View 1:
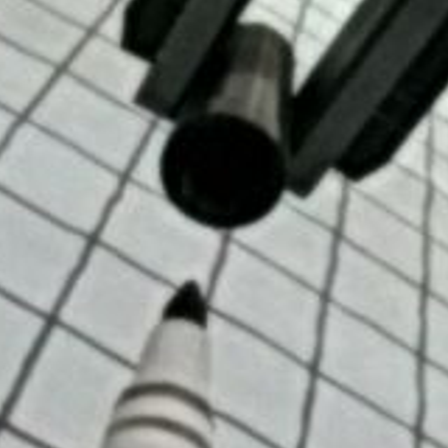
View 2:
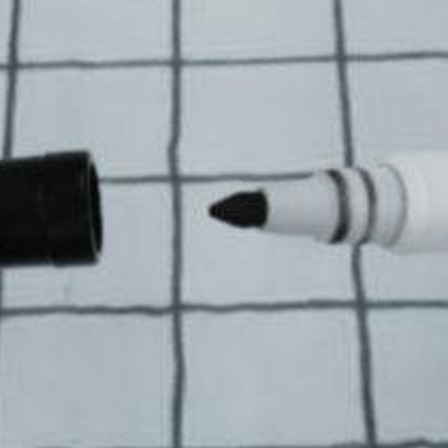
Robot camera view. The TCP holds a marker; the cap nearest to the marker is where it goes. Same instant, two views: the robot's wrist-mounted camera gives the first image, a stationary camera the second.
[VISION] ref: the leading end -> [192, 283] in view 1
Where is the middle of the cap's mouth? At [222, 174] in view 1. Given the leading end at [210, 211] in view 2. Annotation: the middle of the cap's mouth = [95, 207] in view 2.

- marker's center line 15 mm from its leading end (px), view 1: [170, 386]
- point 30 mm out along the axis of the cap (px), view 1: [192, 290]
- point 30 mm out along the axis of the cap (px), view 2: [312, 192]
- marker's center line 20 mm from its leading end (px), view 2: [331, 207]
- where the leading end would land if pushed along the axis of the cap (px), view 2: [102, 218]
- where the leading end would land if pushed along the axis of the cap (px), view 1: [207, 224]

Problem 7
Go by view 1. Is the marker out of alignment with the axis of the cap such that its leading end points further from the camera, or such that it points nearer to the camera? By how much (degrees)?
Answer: 22° nearer

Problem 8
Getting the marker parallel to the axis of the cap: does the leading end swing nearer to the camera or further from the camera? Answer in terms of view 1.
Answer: further

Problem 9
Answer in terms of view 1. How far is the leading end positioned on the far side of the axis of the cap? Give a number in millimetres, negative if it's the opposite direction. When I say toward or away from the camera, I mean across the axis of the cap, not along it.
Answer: 7.4

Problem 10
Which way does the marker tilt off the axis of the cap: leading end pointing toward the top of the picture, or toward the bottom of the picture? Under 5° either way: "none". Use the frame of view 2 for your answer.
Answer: none

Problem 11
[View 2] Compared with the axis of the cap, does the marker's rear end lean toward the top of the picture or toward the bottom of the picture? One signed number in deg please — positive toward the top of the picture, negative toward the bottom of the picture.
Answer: -2

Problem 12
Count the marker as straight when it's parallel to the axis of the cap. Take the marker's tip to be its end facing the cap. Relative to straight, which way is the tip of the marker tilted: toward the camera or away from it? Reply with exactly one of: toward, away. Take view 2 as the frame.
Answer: toward

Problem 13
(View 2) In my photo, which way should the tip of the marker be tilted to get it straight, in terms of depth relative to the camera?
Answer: Away from the camera
